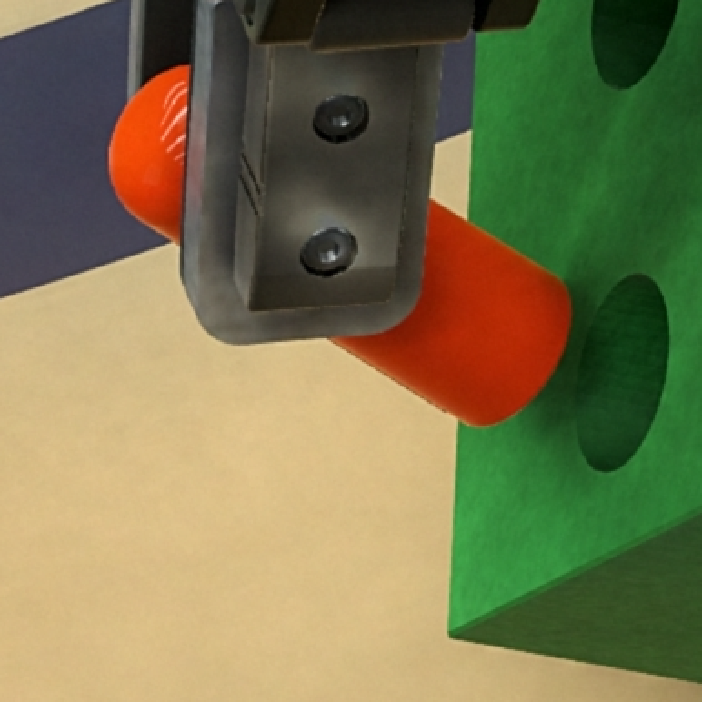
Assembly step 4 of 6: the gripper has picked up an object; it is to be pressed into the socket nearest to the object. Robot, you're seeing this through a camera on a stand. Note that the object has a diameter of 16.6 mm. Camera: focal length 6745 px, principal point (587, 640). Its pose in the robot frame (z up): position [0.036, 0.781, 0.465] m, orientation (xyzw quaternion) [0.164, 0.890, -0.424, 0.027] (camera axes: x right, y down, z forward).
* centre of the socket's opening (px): (621, 373)
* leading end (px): (513, 351)
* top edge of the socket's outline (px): (641, 273)
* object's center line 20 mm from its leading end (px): (361, 256)
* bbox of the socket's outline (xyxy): [575, 273, 669, 472]
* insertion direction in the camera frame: [0.89, 0.16, 0.43]
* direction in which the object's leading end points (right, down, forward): [0.71, 0.42, 0.57]
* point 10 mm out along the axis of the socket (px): (528, 354)
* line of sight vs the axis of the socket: 64.4°
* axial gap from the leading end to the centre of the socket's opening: 8.0 mm
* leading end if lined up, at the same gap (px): (546, 358)
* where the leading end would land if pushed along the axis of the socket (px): (587, 366)

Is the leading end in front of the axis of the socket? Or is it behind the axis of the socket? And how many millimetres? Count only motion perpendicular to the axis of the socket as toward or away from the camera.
behind, 7.7 mm

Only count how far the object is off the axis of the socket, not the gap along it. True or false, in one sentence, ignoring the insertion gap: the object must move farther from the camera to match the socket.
False, it must not move farther from the camera.

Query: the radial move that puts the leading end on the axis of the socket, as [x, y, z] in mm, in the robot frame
[-2.1, 6.7, 3.1]

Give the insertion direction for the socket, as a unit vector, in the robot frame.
[-0.83, 0.00, -0.56]

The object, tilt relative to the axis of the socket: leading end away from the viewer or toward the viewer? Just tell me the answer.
away

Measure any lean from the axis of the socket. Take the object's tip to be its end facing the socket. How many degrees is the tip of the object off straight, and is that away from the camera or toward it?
9.8°, away from the camera
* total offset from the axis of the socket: 7.7 mm
